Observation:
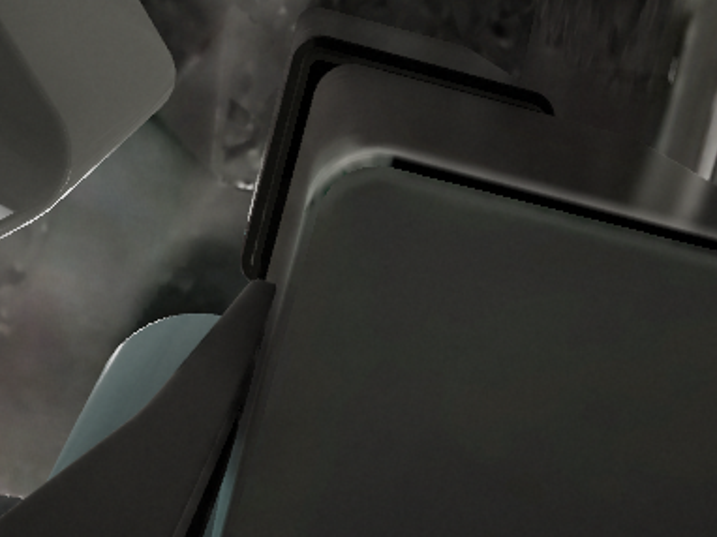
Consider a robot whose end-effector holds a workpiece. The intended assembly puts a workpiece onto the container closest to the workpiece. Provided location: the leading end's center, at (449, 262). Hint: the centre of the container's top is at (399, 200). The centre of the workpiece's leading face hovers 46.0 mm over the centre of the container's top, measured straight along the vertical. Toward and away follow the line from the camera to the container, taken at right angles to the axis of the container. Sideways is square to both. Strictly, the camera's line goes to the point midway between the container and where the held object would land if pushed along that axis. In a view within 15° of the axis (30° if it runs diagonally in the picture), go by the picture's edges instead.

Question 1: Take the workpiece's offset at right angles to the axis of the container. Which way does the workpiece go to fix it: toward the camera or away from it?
Toward the camera, 2.5 mm.

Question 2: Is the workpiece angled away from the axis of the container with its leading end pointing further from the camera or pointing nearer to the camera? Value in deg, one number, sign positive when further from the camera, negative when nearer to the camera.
0.8

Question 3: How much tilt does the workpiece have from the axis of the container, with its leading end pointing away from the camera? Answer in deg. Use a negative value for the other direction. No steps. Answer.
0.8
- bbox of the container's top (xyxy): [246, 46, 555, 342]
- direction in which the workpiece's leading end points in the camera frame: [-0.05, -0.21, 0.98]
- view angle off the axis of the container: 15.7°
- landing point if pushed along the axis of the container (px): (422, 202)
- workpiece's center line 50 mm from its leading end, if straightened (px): (497, 372)
